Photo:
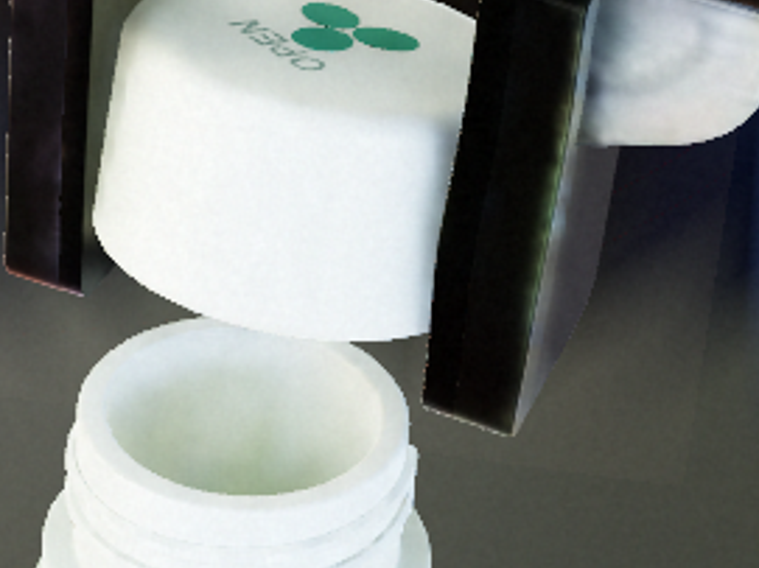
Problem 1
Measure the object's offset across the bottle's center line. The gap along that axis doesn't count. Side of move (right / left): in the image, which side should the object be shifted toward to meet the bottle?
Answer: Left

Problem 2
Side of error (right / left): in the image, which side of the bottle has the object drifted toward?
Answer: Right

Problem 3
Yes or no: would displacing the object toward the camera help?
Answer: Yes

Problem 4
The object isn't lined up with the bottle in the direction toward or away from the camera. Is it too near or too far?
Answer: Too far

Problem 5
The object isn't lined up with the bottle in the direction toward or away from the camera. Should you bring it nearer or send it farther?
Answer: Nearer

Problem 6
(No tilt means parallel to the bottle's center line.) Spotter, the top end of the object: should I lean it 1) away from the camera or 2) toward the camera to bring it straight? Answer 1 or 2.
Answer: 2

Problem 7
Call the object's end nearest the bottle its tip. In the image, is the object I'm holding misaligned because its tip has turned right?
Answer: No

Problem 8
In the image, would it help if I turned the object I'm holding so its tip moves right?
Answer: Yes
